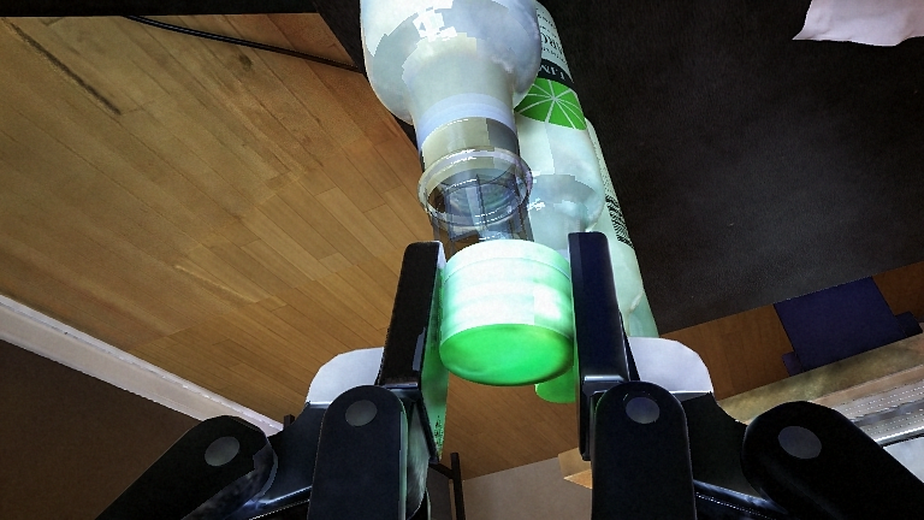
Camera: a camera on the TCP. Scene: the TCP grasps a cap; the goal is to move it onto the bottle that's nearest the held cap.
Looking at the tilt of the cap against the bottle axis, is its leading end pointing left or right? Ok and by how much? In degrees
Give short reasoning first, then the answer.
Leading end at (507, 277)
10 mm back along its center line: (507, 322)
If it were straight, that would be at (515, 321)
The difference has a component of 7.6 px left
At about 5.34 px/mm, that's 7.6 / 5.34 = 1.4 mm
Its rear end leans asin(1.4 / 10) = 8° that way, so its leading end points right
Answer: Right, 8°

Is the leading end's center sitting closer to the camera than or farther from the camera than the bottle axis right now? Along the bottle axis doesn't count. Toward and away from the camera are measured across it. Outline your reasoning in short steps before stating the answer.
Leading end at (507, 277), bottle at (486, 256)
Gap along the axis ≈ 7.4 mm
Pushed straight on, it lands at (501, 247)
Its miss has a component of 6.3 px closer to the camera
Scale that way ≈ 2.82 px/mm
Offset = 6.3 / 2.82 = 2.2 mm
Answer: Closer
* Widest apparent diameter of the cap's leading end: 131 px
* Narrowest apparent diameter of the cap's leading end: 73 px
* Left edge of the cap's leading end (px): (442, 280)
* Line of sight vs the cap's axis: 57°
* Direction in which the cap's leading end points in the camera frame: [0.03, -0.82, 0.57]
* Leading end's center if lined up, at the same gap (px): (491, 286)
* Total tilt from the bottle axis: 8°
